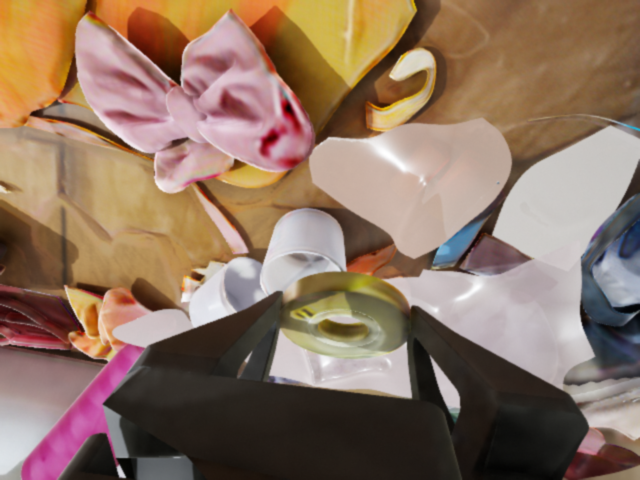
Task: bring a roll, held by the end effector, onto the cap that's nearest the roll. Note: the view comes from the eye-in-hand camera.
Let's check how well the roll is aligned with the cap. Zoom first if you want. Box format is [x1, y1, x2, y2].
[250, 140, 550, 440]
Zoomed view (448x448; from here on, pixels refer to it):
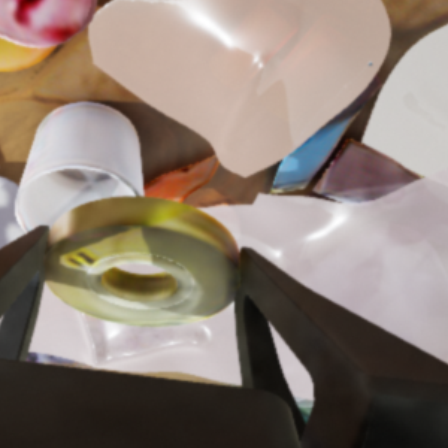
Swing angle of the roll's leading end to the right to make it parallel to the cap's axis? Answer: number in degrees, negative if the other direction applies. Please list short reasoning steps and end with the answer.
Leading end at (141,254)
10 mm back along its center line: (139,284)
If it were straight, that would be at (141,282)
The difference has a component of 2.1 px to the left
At about 3.46 px/mm, that's 2.1 / 3.46 = 0.6 mm
Its rear end leans asin(0.6 / 10) = 3° that way, so its leading end points to the right
So: -3
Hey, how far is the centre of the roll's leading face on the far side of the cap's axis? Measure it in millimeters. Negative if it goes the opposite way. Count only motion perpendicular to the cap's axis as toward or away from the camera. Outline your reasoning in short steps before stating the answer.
Leading end at (141,254), cap at (79,214)
Gap along the axis ≈ 17.7 mm
Pushed straight on, it lands at (140,211)
Its miss has a component of 5.7 px nearer to the camera
Scale that way ≈ 2.08 px/mm
Offset = 5.7 / 2.08 = 2.7 mm
So: -2.7
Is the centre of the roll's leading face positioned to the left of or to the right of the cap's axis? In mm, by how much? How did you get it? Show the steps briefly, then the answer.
Leading end at (141,254), cap at (79,214)
Gap along the axis ≈ 17.7 mm
Pushed straight on, it lands at (140,211)
Its miss has a component of 60.6 px to the right
Scale that way ≈ 3.03 px/mm
Offset = 60.6 / 3.03 = 20.0 mm
So: 20.0 mm right
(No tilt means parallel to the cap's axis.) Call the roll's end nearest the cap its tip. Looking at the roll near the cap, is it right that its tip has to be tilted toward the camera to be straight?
No
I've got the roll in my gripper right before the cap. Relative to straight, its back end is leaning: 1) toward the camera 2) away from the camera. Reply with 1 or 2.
2
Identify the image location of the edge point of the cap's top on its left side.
(13,211)
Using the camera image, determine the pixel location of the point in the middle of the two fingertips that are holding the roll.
(142,254)
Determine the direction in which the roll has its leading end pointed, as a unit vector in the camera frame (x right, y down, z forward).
[0.11, -0.73, 0.68]
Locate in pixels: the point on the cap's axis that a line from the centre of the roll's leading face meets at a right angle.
(75,257)
